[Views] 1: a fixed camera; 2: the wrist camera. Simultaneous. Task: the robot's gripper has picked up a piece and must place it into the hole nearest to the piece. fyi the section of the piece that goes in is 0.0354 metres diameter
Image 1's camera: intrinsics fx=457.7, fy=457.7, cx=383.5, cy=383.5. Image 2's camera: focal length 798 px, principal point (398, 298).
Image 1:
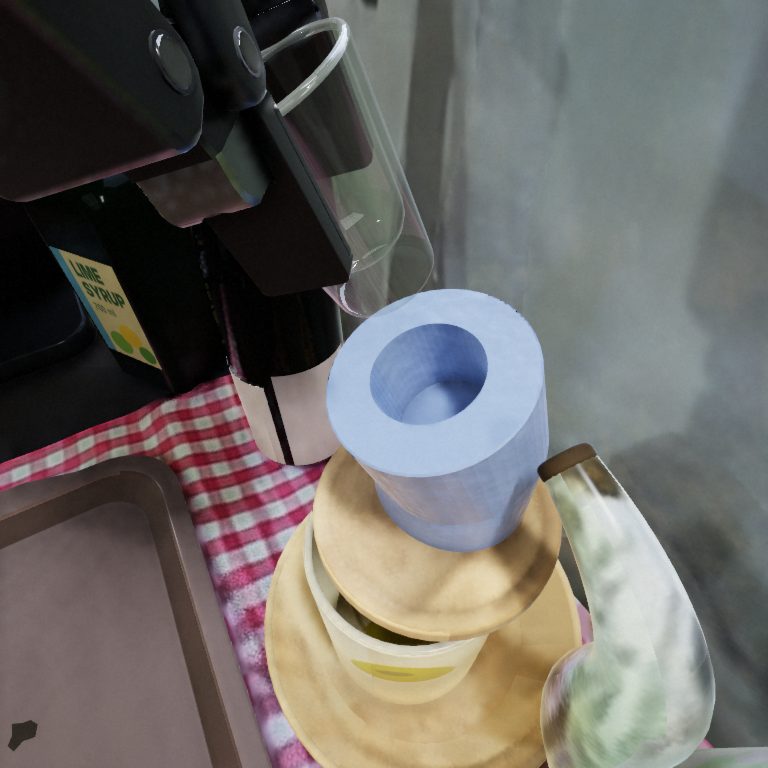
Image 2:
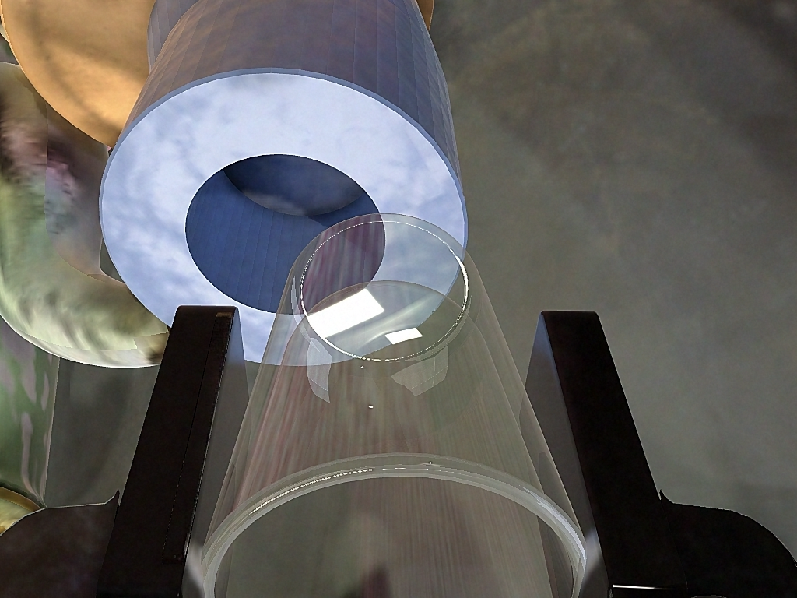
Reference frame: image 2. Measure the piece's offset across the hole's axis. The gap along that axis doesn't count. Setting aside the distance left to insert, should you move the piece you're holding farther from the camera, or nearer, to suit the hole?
Farther
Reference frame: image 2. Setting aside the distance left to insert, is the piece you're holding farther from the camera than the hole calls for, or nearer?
Nearer
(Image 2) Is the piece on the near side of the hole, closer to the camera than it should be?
Yes
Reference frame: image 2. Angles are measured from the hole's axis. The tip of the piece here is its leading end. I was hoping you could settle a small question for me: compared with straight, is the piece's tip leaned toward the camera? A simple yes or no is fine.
No
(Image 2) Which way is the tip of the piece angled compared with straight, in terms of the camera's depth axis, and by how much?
Away from the camera, 8°
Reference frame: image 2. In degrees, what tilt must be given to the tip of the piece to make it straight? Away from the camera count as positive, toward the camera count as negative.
-8°
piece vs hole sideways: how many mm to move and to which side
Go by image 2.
17 mm, left
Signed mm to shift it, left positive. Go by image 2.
17 mm
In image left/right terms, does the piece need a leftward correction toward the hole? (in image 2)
Yes
